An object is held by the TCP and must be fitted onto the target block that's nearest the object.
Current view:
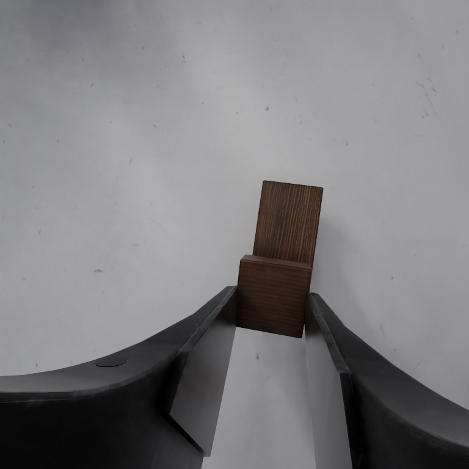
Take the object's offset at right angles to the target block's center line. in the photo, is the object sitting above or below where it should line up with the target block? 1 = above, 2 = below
2
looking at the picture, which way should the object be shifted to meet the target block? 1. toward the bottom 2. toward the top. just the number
2
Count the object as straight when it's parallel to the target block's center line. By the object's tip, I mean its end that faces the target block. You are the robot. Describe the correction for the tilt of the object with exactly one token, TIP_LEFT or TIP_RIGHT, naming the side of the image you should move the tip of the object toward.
TIP_LEFT
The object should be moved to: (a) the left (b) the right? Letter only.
b
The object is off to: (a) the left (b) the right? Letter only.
a
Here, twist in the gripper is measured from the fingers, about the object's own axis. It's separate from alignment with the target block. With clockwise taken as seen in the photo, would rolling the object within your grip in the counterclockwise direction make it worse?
No
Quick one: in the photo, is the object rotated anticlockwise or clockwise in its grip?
It's rotated clockwise in its grip.
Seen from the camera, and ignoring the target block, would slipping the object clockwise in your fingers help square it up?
No
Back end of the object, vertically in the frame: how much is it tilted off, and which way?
8°, down
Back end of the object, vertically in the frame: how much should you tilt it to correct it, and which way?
8°, up
